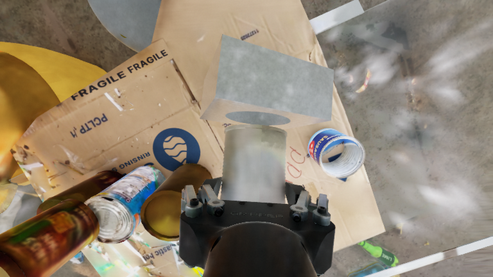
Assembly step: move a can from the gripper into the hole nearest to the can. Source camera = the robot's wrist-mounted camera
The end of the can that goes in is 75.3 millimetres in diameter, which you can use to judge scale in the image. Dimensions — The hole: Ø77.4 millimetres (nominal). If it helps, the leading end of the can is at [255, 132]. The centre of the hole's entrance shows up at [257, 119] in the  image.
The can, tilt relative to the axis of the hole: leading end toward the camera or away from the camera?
Away
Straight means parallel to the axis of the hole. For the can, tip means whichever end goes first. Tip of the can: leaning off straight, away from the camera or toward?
Away
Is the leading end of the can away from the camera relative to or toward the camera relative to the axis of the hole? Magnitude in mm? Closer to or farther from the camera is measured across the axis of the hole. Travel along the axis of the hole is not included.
Can't tell exactly from this view: probably between 3.0 mm toward and 22.0 mm away. I'd look again from closer, or from another side.
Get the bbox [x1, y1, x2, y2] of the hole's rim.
[225, 111, 290, 125]
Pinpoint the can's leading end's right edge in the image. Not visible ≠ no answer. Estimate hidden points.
[286, 134]
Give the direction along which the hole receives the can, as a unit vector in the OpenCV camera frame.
[0.10, -0.99, 0.10]
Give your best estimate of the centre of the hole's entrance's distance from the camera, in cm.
22.8 cm
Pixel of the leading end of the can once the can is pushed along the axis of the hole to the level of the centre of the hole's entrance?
[256, 119]
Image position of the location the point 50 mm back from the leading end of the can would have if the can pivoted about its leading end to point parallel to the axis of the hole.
[251, 174]
